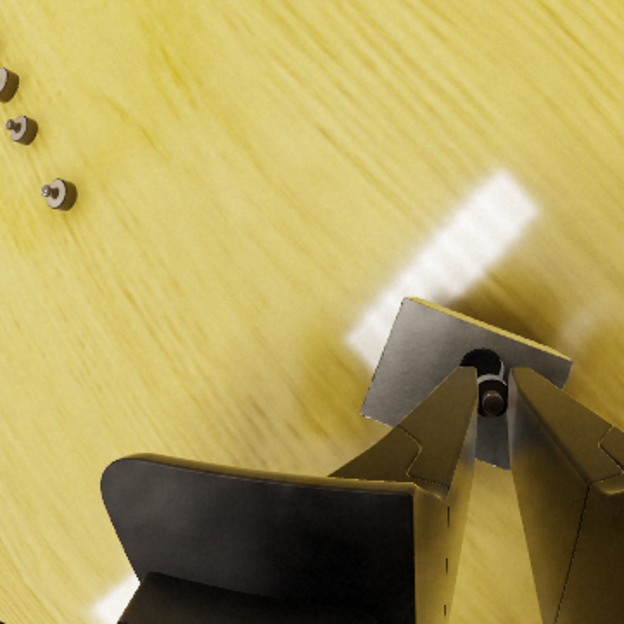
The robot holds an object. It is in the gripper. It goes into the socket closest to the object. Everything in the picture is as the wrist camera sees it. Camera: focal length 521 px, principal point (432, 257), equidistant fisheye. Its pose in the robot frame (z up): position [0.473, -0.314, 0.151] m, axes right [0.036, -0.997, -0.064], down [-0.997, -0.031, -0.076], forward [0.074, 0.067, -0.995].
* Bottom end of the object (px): (489, 392)
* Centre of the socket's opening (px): (481, 370)
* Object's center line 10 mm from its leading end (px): (492, 401)
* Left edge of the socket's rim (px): (459, 370)
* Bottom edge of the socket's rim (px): (481, 392)
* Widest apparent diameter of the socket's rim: 45 px
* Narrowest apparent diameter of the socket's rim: 44 px
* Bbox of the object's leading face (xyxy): [470, 374, 507, 410]
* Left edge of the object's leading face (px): (470, 392)
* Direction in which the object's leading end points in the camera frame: [0.04, 0.06, 1.00]
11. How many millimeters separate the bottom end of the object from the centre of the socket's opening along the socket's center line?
Hard to tell from nearly end-on: roughly 0 to 11 mm. A look from the side would help.
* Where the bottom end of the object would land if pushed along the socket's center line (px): (489, 391)
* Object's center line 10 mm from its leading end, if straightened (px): (491, 401)
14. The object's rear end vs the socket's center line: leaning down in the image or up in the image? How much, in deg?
Down, 1°
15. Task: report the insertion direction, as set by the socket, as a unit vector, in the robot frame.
[0.00, 0.00, -1.00]
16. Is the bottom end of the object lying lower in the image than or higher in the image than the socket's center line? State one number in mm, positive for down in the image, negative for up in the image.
5.0
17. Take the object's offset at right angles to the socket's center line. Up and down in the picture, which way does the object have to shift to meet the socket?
Up
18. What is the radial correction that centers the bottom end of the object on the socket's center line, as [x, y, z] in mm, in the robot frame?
[4.9, 1.9, 0.0]
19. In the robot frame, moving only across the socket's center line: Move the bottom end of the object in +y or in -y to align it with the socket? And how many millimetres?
+y, 1.9 mm
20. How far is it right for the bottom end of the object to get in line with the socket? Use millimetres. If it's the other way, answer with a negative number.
-1.7
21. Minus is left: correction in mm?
-1.7 mm
